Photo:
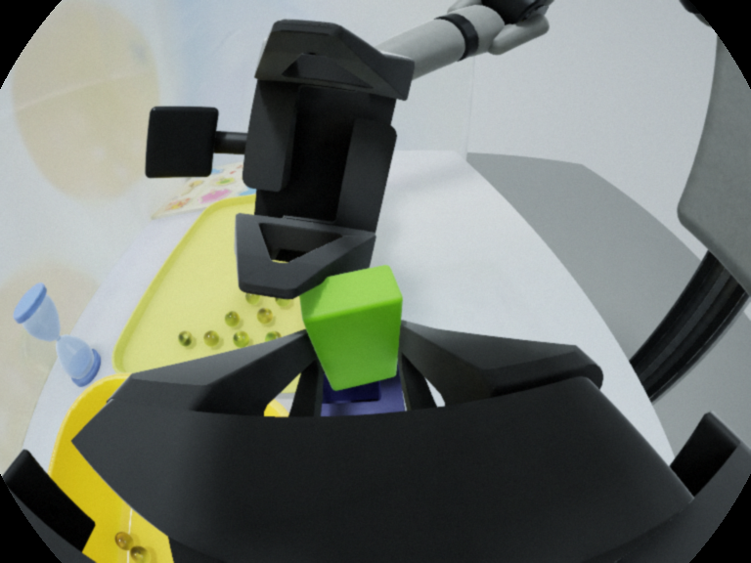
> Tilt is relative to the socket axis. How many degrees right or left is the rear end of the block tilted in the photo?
2° left.
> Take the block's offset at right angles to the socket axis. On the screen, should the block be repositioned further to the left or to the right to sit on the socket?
It should be repositioned further to the left.
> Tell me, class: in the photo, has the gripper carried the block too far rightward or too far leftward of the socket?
It has carried it too far rightward.
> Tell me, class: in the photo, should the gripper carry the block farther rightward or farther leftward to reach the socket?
It should carry it farther leftward.
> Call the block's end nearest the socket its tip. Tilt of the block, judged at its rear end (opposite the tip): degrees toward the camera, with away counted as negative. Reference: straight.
7°
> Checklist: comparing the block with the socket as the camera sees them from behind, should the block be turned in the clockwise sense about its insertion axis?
Yes
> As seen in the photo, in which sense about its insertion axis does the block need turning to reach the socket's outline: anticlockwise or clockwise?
clockwise
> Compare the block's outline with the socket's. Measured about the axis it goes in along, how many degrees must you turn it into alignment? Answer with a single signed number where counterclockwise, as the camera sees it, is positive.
-10 degrees
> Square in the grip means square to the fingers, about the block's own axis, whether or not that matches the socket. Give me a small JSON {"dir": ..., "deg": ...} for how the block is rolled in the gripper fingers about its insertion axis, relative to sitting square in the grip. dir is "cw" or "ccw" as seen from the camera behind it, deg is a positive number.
{"dir": "ccw", "deg": 10}
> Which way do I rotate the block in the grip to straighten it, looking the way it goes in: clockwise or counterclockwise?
clockwise
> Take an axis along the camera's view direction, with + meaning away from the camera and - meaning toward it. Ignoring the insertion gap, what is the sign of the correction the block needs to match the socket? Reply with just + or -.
-
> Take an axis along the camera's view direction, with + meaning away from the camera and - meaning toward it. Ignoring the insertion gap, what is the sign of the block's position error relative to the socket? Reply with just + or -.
+
